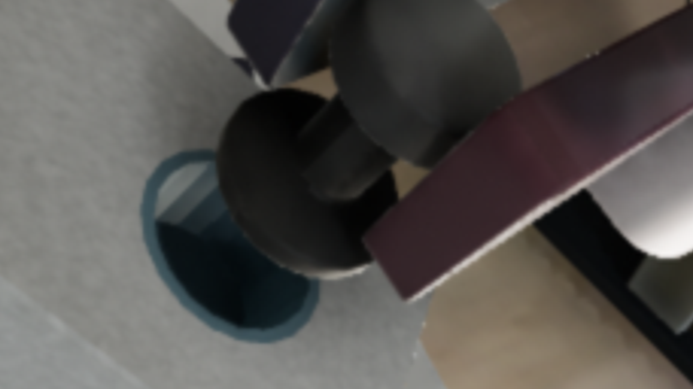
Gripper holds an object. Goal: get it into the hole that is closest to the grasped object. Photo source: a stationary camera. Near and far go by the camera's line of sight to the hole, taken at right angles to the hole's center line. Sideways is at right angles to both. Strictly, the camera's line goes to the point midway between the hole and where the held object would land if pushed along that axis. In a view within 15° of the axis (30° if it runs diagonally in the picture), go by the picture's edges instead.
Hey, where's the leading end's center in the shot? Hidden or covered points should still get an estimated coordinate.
(302, 190)
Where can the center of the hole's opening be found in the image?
(237, 243)
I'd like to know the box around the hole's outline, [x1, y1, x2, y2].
[154, 162, 310, 329]
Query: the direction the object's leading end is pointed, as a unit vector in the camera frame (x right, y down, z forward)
[-0.47, 0.31, 0.82]
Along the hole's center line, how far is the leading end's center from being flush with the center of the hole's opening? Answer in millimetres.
12.1 mm
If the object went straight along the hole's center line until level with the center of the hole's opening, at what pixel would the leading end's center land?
(235, 246)
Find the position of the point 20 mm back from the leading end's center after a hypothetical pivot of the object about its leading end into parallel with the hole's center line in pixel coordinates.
(455, 62)
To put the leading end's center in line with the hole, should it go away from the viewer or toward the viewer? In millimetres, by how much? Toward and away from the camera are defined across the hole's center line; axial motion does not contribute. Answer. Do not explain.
Away, 0.5 mm
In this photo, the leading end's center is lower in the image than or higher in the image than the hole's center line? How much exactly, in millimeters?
Lower, 0.1 mm
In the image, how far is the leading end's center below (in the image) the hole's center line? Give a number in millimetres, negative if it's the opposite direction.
0.1
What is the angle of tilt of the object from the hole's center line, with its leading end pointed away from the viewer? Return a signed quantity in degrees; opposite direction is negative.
8
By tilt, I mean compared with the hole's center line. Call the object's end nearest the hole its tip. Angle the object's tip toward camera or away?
toward
